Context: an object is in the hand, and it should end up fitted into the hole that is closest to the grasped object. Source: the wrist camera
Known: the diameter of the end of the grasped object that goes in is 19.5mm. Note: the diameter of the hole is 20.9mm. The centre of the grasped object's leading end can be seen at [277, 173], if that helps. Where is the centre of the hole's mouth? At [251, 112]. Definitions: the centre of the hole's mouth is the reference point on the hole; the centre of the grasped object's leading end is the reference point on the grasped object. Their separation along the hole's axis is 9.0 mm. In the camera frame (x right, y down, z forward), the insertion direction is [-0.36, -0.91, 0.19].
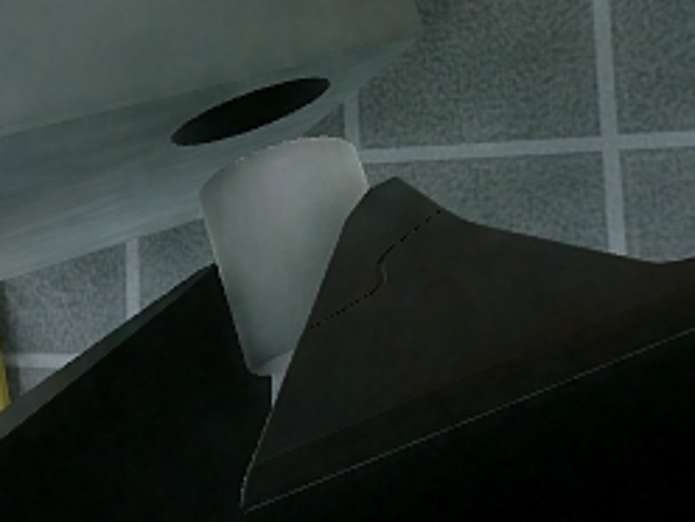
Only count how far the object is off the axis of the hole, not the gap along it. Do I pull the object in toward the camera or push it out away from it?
Push it out away from the camera, 4.5 mm.
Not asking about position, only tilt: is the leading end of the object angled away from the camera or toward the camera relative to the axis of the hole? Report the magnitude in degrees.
away, 10°
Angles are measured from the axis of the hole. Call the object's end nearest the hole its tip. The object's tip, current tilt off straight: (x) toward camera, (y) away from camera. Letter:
y
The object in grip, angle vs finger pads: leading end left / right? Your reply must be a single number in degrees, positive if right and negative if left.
+2
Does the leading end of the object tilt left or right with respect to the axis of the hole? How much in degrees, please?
right, 3°
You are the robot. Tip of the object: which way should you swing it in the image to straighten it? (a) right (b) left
b
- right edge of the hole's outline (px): [330, 83]
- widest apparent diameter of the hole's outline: 169 px
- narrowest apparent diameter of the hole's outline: 36 px
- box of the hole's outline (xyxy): [171, 77, 330, 145]
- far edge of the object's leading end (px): [285, 197]
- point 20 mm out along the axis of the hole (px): [308, 265]
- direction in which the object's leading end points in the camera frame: [-0.31, -0.88, 0.37]
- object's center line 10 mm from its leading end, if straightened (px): [307, 254]
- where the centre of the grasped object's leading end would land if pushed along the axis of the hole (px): [251, 104]
